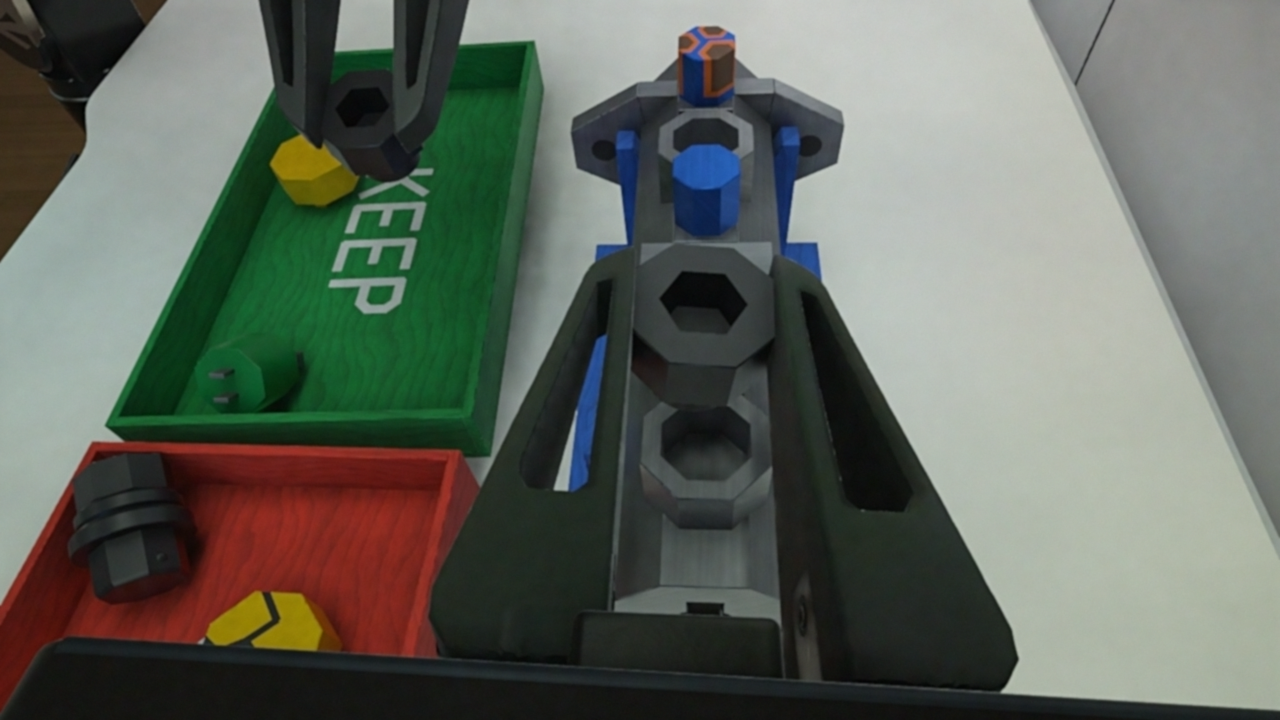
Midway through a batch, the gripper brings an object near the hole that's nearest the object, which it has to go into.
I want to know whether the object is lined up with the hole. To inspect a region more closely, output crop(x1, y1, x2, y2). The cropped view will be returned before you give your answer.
crop(530, 260, 840, 570)
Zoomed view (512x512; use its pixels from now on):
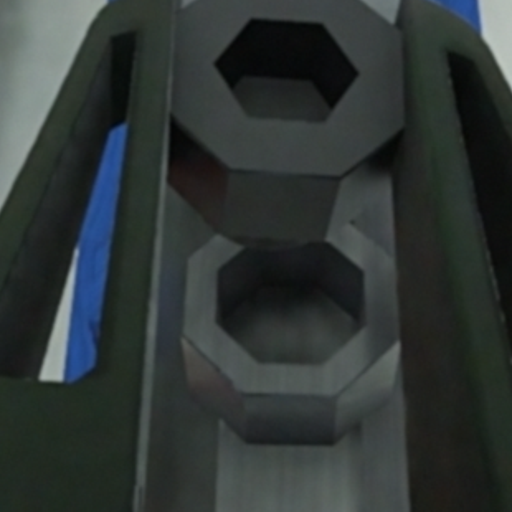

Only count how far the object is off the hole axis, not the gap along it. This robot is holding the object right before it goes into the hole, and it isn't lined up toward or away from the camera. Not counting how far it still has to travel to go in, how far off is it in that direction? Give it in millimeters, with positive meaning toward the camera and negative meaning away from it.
-4.1 mm

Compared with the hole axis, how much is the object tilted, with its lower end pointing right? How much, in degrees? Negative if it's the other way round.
-6

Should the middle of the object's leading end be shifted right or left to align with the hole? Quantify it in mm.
Right, 2.8 mm

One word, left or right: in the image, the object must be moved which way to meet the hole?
right

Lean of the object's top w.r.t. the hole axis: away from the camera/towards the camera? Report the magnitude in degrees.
Towards, 1°

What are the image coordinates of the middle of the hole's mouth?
[290, 296]

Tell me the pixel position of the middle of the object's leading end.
[265, 186]

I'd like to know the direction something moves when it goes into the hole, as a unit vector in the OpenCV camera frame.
[0.07, 0.58, 0.81]

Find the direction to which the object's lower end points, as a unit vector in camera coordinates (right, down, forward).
[-0.04, 0.56, 0.83]

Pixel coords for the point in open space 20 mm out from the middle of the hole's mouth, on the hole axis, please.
[291, 205]

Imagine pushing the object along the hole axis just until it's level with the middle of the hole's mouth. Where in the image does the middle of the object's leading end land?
[267, 267]

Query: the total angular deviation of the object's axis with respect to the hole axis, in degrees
6°
